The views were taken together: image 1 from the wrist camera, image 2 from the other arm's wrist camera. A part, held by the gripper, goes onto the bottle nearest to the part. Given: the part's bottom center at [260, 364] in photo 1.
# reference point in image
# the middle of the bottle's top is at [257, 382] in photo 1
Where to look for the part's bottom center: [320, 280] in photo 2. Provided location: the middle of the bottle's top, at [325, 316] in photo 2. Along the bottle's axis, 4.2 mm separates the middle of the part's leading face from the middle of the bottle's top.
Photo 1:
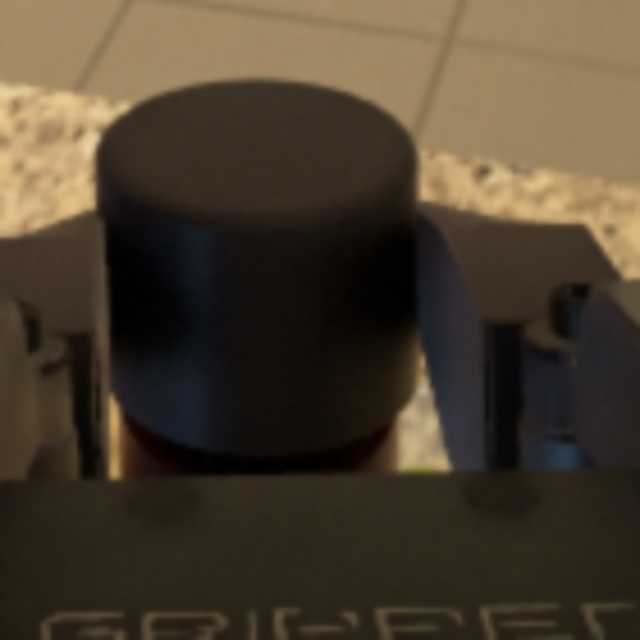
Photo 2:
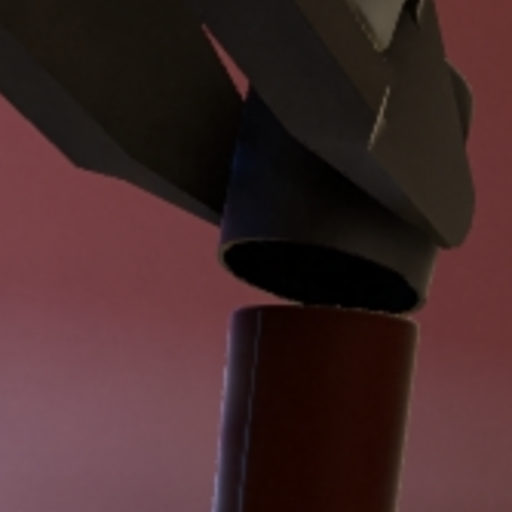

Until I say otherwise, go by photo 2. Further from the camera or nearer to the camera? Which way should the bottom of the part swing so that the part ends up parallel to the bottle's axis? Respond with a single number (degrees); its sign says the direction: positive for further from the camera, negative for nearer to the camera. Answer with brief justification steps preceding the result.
Bottom at [320, 280]
10 mm back along its center line: [338, 200]
If it were straight, that would be at [329, 196]
The difference has a component of 2.0 px further from the camera
At about 1.49 px/mm, that's 2.0 / 1.49 = 1.3 mm
Its tail end leans asin(1.3 / 10) = 7° that way, so its bottom points nearer to the camera
Final answer: 7
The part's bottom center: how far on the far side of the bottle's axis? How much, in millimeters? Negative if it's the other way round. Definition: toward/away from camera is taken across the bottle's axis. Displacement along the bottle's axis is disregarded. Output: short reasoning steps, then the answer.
Photo 2: bottom at [320, 280], bottle at [325, 316]
Photo 1: bottom at [260, 364], bottle at [257, 382]
Let g be the gap along the axis, d the offset away from photo 2's camera, and s the offset to the right in photo 2
s ≈ -1.1 mm
In photo 2 it looks 4.3 mm out along the axis: 1.0 g - 0.09 d = 4.3
In photo 1 it looks 0.4 mm across the axis (right is positive): -0.7 d + 0.71 s = 0.4
Solving: g = 4.1 mm, d = -1.7 mm
Final answer: -1.7
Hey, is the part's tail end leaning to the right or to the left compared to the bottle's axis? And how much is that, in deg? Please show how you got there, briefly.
Bottom at [320, 280]
10 mm back along its center line: [338, 200]
If it were straight, that would be at [329, 196]
The difference has a component of 9.7 px to the right
At about 7.14 px/mm, that's 9.7 / 7.14 = 1.4 mm
Its tail end leans asin(1.4 / 10) = 8° that way, so its bottom points to the left
Final answer: right, 8°
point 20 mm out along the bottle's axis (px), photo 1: [252, 224]
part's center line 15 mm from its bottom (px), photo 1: [256, 227]
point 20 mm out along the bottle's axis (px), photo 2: [342, 147]
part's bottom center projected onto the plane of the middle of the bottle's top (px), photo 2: [317, 314]
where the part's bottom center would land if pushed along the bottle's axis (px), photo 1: [261, 396]
